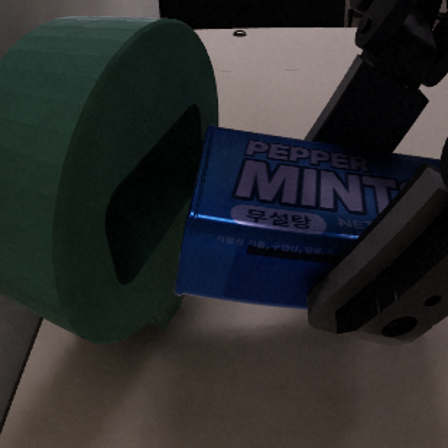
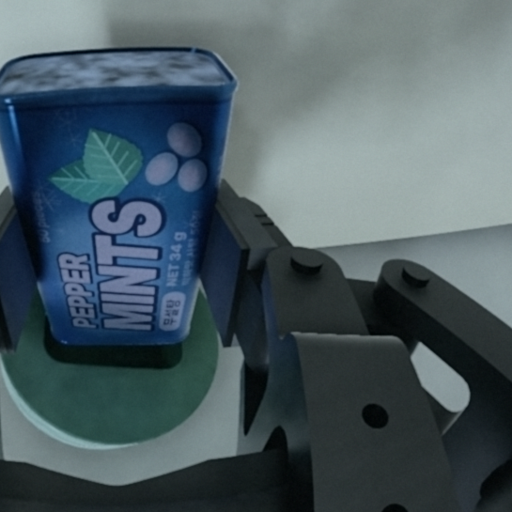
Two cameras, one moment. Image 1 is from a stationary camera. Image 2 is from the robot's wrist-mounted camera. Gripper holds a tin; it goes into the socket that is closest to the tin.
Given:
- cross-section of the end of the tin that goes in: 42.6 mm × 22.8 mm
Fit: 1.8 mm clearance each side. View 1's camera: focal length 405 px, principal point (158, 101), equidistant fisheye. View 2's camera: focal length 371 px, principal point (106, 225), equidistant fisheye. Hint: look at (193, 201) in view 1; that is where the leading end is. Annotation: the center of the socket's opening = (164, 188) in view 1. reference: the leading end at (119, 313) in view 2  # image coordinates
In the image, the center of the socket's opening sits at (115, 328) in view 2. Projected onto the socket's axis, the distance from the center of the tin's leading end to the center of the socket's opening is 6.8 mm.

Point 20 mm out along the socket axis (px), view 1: (248, 207)
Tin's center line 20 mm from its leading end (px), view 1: (279, 215)
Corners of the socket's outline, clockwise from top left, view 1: (199, 94), (202, 177), (121, 297), (99, 205)
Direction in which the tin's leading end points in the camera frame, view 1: [-0.98, -0.15, 0.16]
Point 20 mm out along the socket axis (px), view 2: (132, 302)
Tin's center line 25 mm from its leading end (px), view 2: (119, 262)
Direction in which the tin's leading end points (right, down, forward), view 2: [0.03, 0.72, 0.69]
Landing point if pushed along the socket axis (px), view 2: (114, 321)
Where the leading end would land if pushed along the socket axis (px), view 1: (165, 195)

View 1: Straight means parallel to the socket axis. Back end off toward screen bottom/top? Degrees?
Toward screen top, 3°

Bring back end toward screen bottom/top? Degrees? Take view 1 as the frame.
Toward screen bottom, 3°

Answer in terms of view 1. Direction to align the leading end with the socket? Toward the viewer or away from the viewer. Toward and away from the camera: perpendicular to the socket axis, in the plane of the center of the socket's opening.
Toward

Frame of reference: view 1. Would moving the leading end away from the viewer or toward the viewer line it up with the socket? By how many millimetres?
2 mm toward

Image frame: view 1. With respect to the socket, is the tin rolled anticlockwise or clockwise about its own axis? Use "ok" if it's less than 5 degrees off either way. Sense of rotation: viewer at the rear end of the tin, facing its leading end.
ok

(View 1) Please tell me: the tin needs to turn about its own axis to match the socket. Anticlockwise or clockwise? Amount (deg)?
1 degree anticlockwise

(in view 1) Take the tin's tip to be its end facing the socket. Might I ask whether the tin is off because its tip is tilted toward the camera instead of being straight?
Yes

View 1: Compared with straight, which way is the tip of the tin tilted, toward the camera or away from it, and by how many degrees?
Toward the camera, 16°

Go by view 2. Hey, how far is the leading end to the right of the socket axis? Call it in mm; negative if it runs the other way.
0

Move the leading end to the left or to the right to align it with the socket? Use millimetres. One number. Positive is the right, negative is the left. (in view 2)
0
